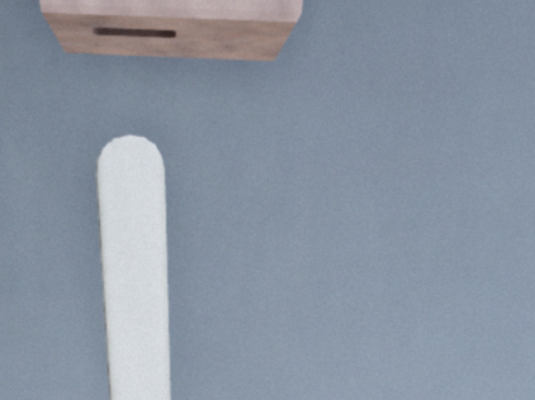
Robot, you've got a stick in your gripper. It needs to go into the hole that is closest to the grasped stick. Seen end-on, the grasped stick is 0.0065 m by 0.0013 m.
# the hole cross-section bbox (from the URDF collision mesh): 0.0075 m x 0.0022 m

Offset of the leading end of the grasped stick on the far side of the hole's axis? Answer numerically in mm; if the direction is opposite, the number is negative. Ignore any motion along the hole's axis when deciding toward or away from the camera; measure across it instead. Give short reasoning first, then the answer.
Leading end at (128, 135), hole at (134, 32)
Gap along the axis ≈ 8.1 mm
Pushed straight in, it lands at (132, 31)
Its miss has a component of 1.3 px nearer to the camera
Scale that way ≈ 3.3 px/mm
Offset = 1.3 / 3.3 = 0.4 mm
Answer: -0.4
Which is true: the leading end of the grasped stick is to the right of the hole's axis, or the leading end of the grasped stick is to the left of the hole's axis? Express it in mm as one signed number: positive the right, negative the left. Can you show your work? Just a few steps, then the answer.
Leading end at (128, 135), hole at (134, 32)
Gap along the axis ≈ 8.1 mm
Pushed straight in, it lands at (132, 31)
Its miss has a component of 1.5 px to the left
Scale that way ≈ 11.34 px/mm
Offset = 1.5 / 11.34 = 0.1 mm
Answer: -0.1
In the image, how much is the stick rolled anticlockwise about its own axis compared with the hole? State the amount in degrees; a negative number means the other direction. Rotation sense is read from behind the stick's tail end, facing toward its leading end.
-11
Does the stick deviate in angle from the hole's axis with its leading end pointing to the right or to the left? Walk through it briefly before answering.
Leading end at (128, 135)
20 mm back along its center line: (137, 352)
If it were straight, that would be at (119, 352)
The difference has a component of 18.2 px to the right
At about 9.6 px/mm, that's 18.2 / 9.6 = 1.9 mm
Its tail end leans asin(1.9 / 20) = 5° that way, so its leading end points to the left
Answer: left
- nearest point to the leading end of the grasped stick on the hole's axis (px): (129, 136)
